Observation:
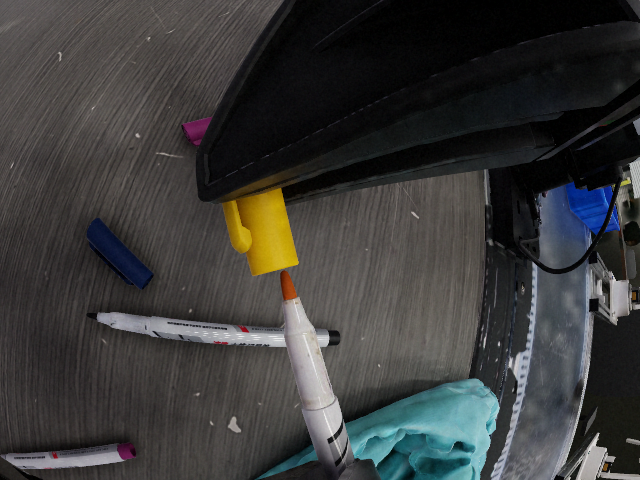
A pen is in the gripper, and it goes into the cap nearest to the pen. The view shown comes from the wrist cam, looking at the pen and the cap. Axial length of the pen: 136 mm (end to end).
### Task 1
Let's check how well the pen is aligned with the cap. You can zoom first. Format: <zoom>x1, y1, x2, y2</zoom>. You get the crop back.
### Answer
<zoom>230, 260, 370, 400</zoom>
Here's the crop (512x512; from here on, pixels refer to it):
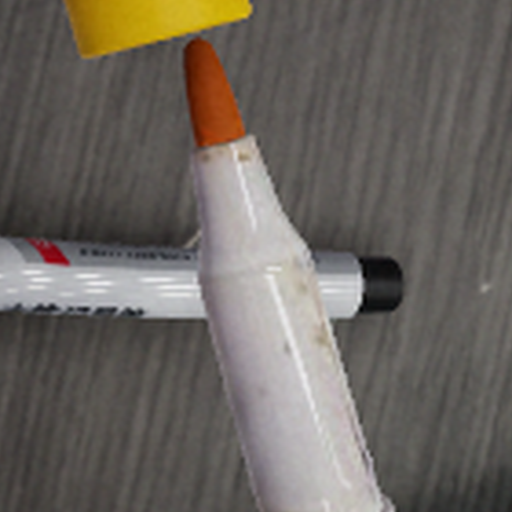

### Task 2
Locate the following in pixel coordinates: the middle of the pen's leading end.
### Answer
(195, 38)

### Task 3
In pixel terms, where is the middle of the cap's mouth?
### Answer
(166, 37)

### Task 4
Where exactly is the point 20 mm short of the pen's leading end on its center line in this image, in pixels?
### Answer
(266, 315)

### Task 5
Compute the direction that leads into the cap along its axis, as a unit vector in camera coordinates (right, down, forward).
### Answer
[-0.26, -0.96, 0.06]

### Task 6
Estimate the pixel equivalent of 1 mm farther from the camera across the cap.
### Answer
0.3

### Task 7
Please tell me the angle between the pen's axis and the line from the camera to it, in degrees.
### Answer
88

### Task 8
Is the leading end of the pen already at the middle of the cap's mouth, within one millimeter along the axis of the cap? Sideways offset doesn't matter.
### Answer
yes

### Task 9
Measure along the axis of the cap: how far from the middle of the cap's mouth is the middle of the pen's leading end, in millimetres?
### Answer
0.6 mm

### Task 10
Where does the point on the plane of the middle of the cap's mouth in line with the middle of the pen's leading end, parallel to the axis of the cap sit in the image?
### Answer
(193, 29)

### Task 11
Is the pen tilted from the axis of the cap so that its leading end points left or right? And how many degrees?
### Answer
1° right

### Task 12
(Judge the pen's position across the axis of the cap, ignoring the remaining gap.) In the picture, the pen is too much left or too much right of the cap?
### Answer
Too much right
